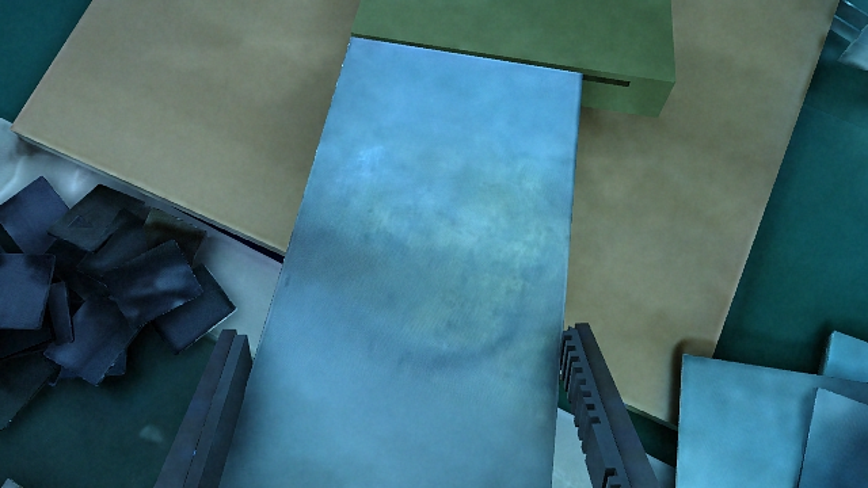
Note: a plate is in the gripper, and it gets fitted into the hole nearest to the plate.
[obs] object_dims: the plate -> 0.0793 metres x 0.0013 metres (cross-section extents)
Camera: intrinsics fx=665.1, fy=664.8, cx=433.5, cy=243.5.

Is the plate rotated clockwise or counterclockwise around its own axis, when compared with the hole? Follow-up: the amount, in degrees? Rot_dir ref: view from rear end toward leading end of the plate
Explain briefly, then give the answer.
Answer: Across its leading end, its midline runs from (351, 37) to (581, 74)
Matched to the hole, that would run from (351, 37) to (581, 74)
So it's rolled about 0°
Answer: 0 deg

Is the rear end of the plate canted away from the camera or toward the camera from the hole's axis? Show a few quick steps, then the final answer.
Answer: Leading end at (466, 55)
50 mm back along its center line: (443, 177)
If it were straight, that would be at (445, 170)
The difference has a component of 8.0 px away from the camera
At about 2.07 px/mm, that's 8.0 / 2.07 = 3.9 mm
Its rear end leans asin(3.9 / 50) = 4° that way, so its leading end points toward the camera
Answer: Away

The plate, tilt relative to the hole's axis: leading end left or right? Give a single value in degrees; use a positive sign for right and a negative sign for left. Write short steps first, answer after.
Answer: Leading end at (466, 55)
50 mm back along its center line: (443, 177)
If it were straight, that would be at (445, 170)
The difference has a component of 1.6 px left
At about 3.32 px/mm, that's 1.6 / 3.32 = 0.5 mm
Its rear end leans asin(0.5 / 50) = 1° that way, so its leading end points right
Answer: 1

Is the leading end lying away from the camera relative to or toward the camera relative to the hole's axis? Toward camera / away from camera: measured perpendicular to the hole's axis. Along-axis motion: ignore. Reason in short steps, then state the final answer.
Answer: Leading end at (466, 55), hole at (513, 66)
Gap along the axis ≈ 3.3 mm
Pushed straight in, it lands at (467, 49)
Its miss has a component of 10.8 px toward the camera
Scale that way ≈ 2.26 px/mm
Offset = 10.8 / 2.26 = 4.8 mm
Answer: Toward

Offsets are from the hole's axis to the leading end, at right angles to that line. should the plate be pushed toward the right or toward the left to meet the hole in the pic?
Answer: toward the right

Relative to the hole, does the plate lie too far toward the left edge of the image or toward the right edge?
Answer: It lies too far toward the left edge.

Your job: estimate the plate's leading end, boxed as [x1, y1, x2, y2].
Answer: [351, 36, 582, 75]

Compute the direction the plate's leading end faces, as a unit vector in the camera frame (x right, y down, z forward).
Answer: [0.16, -0.87, 0.46]
